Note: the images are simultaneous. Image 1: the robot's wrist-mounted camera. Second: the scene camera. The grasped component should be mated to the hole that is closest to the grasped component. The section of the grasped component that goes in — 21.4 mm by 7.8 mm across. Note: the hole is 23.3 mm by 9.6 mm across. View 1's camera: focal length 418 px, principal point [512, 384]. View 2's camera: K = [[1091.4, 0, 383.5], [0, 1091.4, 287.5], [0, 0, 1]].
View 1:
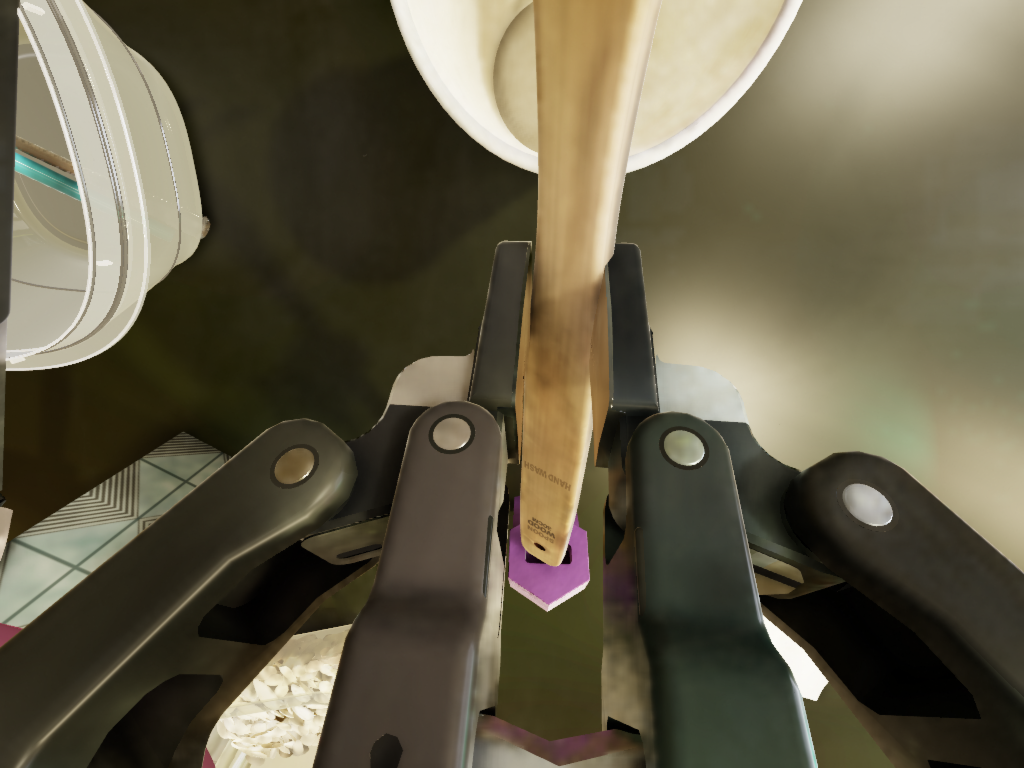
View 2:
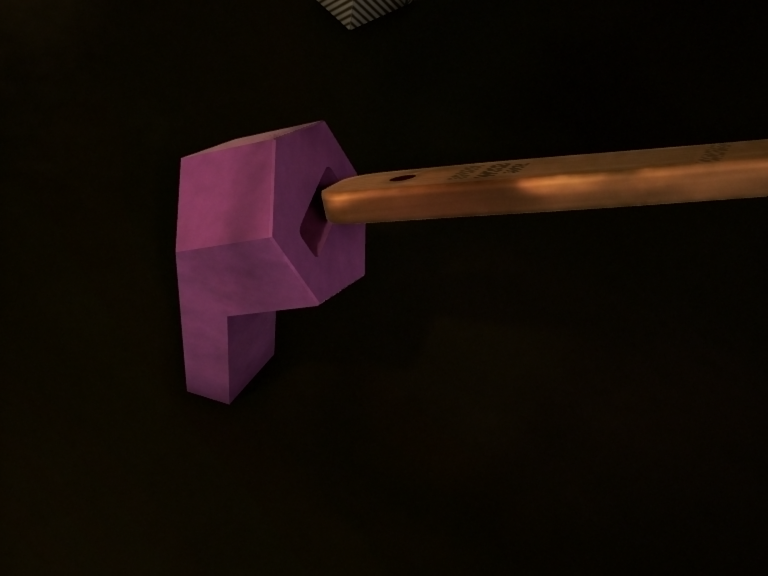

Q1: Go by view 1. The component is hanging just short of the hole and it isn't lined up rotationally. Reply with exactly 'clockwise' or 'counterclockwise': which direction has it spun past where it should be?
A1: clockwise
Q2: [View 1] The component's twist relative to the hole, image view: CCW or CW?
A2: CW
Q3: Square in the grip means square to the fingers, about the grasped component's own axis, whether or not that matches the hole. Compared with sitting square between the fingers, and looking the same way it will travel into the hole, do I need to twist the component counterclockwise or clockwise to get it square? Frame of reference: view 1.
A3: counterclockwise
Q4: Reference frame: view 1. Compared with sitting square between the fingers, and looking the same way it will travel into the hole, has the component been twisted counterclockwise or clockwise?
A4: clockwise
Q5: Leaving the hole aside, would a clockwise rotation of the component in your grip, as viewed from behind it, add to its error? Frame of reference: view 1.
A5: Yes
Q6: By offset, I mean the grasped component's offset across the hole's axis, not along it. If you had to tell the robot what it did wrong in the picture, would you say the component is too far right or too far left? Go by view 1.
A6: I'd say it's too far left.
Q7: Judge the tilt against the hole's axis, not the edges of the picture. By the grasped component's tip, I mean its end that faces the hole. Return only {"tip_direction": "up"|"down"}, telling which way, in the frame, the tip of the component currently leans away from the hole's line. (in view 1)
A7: {"tip_direction": "down"}
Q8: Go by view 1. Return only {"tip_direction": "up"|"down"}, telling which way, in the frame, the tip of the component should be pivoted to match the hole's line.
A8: {"tip_direction": "up"}
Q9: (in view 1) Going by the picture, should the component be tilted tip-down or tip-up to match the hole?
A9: tip-up
